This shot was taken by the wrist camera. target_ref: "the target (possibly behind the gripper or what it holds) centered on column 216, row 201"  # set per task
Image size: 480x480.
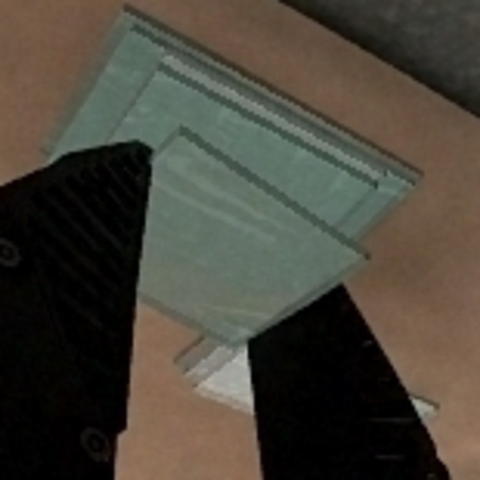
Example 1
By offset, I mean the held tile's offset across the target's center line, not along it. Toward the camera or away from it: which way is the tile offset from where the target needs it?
Away
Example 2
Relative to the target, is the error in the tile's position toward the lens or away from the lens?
Away from the lens
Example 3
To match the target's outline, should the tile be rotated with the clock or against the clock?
against
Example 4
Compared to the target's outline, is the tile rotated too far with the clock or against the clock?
with
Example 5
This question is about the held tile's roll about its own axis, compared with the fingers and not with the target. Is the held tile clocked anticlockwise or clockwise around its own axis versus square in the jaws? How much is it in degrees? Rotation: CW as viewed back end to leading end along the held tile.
anticlockwise, 2°
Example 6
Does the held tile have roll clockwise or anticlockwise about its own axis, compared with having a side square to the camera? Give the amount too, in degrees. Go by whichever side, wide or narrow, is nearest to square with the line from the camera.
clockwise, 35°
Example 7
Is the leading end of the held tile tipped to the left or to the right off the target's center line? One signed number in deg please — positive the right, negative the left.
0
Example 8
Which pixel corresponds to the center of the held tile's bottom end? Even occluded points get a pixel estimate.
(211, 249)
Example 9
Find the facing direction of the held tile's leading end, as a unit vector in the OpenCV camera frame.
[0.10, -0.55, 0.83]
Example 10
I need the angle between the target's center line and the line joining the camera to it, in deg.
43°
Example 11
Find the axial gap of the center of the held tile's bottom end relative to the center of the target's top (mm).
8.2 mm
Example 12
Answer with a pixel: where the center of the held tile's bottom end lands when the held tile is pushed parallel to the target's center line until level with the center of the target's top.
(214, 222)
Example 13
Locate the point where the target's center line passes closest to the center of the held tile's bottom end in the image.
(214, 228)
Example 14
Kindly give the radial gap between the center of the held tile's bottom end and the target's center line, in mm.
6.4 mm
